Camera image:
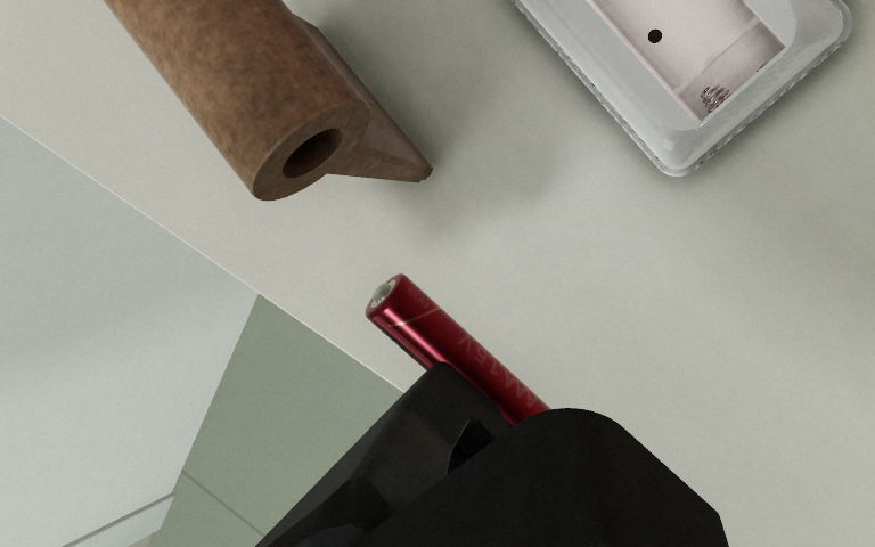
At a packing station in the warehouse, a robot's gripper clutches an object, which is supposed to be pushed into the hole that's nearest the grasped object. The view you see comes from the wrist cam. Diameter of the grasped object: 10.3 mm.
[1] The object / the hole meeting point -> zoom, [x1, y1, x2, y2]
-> [120, 50, 560, 490]
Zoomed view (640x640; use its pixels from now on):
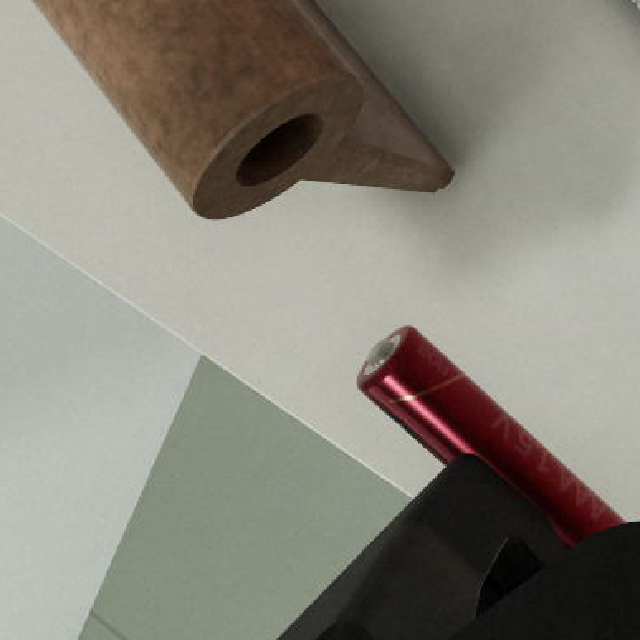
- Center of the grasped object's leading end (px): (375, 348)
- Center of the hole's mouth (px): (280, 150)
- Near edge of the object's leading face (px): (384, 355)
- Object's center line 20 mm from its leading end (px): (491, 453)
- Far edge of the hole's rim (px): (291, 166)
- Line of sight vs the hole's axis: 69 degrees
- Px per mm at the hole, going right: 7.8
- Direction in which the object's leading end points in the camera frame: [-0.70, -0.65, -0.28]
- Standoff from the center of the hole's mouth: 29.4 mm
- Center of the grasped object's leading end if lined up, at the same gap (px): (419, 326)
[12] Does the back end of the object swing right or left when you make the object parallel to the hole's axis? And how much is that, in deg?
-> 9 degrees left
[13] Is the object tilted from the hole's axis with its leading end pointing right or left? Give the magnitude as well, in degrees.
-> 9 degrees left
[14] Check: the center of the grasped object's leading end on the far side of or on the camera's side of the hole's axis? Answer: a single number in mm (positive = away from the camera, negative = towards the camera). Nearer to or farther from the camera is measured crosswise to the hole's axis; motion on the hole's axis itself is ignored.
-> -6.1
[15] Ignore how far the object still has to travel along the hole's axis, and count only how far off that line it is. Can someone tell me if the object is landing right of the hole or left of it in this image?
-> It's landing left of it.
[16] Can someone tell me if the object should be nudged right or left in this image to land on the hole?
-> It should be nudged right.
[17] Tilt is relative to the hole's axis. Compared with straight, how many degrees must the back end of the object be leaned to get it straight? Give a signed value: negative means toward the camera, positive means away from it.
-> -27°
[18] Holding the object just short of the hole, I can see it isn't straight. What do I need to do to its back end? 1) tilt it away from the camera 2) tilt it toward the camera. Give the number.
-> 2
